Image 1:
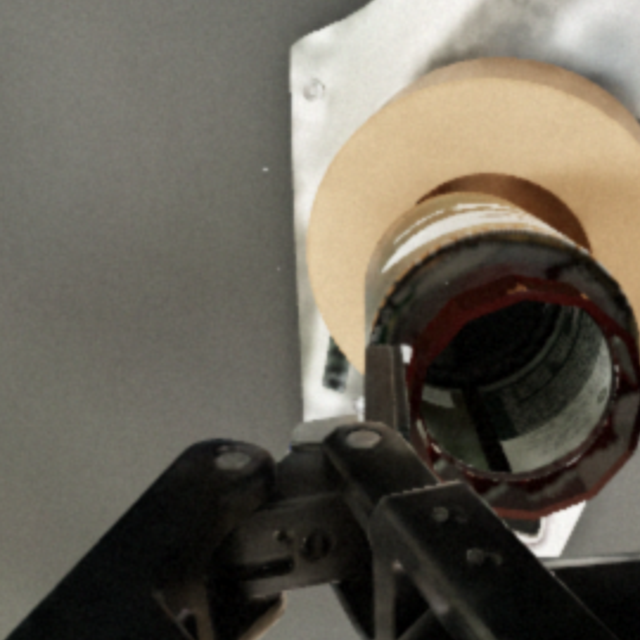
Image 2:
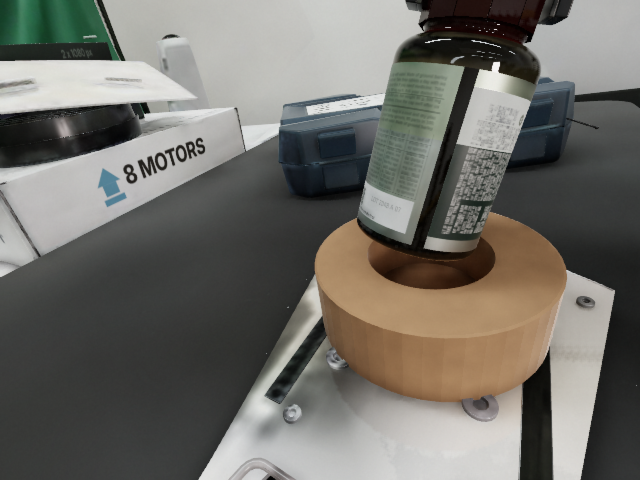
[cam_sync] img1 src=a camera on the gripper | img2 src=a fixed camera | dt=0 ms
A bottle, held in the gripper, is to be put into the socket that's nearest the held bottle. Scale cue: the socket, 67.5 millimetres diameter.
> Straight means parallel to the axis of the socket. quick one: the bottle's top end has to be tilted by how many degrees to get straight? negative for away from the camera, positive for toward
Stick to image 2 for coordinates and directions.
+12°
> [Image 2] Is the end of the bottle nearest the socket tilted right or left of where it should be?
left
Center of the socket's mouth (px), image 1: [491, 270]
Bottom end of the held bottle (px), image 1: [462, 288]
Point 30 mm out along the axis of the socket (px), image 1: [481, 310]
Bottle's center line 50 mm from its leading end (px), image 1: [484, 328]
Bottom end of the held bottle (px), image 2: [412, 238]
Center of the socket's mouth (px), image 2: [428, 251]
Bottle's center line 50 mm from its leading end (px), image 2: [439, 145]
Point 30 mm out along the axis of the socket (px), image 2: [429, 202]
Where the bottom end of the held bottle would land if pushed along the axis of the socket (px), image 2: [412, 253]
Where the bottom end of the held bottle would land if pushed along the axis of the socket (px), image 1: [466, 276]
